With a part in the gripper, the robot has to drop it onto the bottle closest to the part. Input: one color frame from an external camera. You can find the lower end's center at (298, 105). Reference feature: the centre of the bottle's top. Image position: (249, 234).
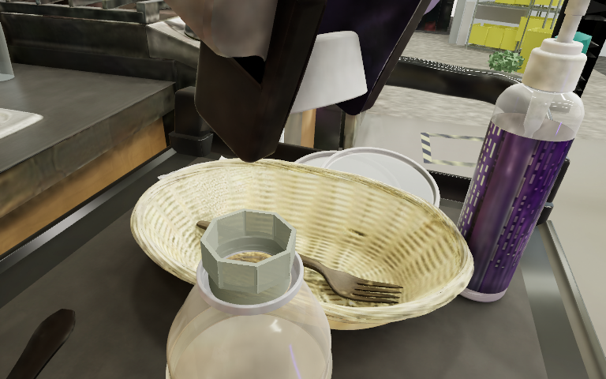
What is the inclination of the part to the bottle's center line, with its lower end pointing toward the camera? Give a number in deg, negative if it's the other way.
+15.0
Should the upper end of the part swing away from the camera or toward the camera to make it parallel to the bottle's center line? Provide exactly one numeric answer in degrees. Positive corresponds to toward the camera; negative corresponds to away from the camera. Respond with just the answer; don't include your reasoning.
+15.0
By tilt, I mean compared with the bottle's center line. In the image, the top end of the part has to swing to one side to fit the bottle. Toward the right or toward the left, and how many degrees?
Toward the right, 13.4°
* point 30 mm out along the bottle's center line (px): (246, 142)
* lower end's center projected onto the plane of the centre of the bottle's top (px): (292, 235)
